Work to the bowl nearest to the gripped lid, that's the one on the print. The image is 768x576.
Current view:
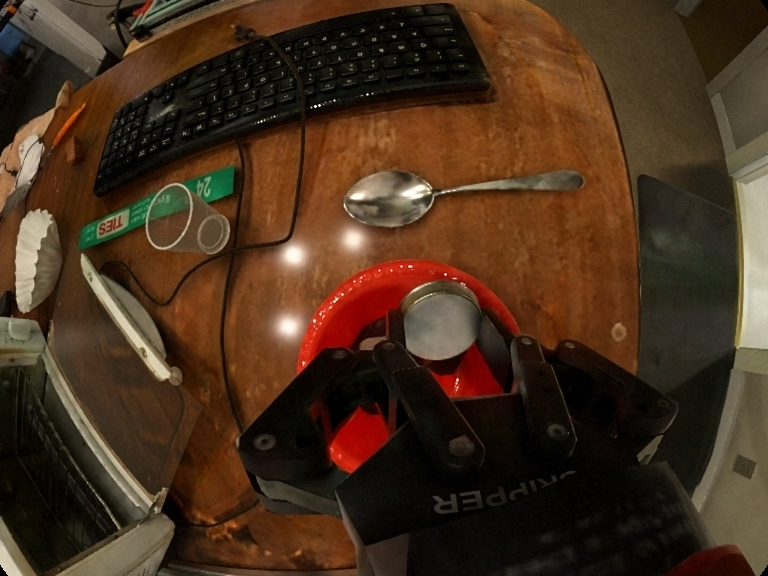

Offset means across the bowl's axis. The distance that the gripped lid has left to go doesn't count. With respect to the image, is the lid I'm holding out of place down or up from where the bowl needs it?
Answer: up
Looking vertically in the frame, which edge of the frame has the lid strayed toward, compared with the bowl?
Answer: The top edge
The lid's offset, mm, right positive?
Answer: 13.9 mm
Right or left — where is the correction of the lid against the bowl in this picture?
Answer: Left
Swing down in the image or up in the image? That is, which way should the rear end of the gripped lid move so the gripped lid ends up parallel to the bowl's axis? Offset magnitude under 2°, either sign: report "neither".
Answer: up
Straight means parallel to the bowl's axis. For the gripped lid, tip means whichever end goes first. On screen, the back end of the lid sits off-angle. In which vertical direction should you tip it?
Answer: Up
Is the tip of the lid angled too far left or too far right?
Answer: Too far left
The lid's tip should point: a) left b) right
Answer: b
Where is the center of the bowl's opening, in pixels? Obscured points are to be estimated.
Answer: [413, 384]
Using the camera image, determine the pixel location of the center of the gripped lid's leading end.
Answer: [438, 316]
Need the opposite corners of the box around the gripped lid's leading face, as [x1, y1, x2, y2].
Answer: [395, 279, 479, 349]
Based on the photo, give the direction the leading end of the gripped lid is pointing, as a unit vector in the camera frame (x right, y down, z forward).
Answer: [-0.01, -0.49, 0.87]
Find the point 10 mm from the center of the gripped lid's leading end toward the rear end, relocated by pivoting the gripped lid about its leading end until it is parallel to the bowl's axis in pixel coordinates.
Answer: [439, 317]
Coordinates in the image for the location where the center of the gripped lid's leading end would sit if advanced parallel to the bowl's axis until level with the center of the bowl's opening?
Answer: [437, 316]
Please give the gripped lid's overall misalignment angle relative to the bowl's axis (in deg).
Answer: 35°
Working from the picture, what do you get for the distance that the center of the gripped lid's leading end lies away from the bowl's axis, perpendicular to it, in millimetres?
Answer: 42.1 mm
